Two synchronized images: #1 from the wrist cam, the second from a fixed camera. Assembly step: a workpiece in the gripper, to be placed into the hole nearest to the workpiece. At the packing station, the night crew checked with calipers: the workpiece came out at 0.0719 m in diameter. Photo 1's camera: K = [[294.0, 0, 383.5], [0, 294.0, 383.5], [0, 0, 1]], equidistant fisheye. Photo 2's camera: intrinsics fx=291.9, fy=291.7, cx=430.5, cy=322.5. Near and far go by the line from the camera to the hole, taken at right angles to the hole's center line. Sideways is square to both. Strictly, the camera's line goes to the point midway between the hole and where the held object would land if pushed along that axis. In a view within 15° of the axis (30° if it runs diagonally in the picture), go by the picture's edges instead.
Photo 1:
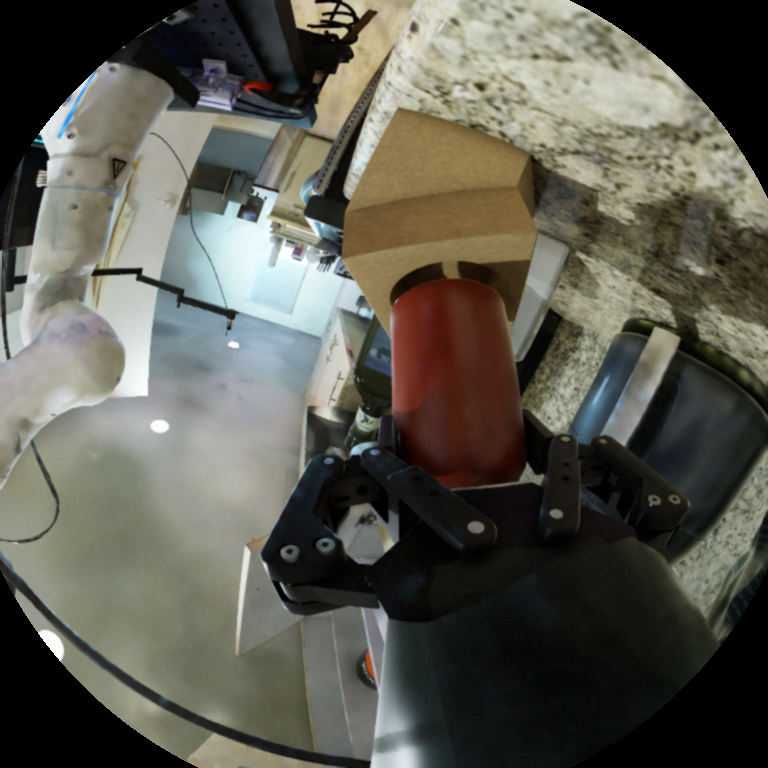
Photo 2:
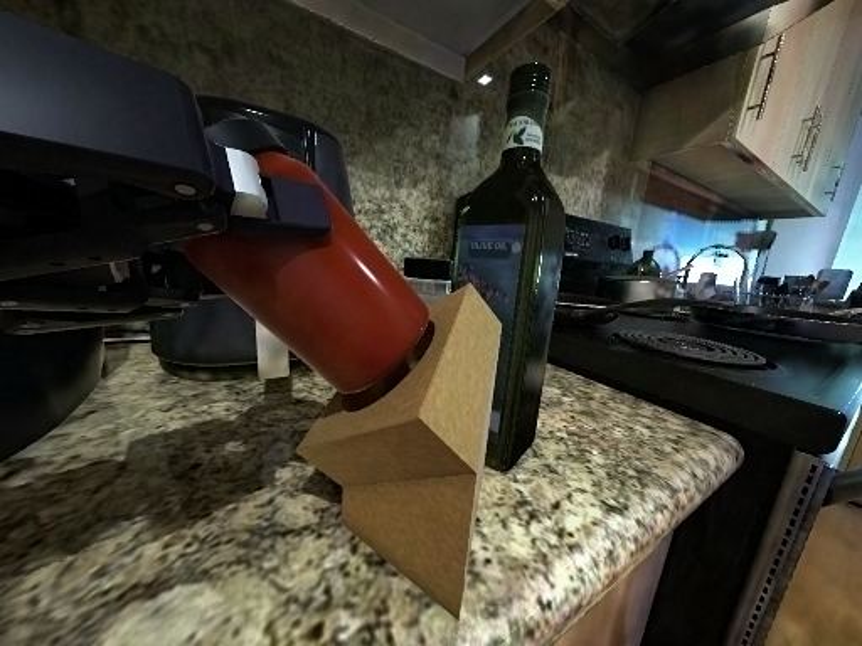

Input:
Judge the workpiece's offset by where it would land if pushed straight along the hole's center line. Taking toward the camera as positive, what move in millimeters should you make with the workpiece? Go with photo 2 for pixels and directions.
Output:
2 mm

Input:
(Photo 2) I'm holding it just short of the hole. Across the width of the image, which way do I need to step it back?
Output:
To the left.
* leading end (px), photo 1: (446, 309)
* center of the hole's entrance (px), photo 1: (448, 297)
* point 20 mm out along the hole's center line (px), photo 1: (451, 325)
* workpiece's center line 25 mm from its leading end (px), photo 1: (451, 345)
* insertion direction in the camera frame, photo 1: [-0.03, -0.96, 0.28]
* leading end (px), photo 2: (386, 349)
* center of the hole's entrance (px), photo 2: (387, 361)
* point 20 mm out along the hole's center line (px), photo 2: (364, 338)
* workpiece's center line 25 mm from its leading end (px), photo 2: (357, 319)
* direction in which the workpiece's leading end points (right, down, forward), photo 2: [0.61, 0.71, 0.34]
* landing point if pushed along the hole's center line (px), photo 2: (392, 355)
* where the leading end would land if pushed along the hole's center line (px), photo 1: (445, 301)
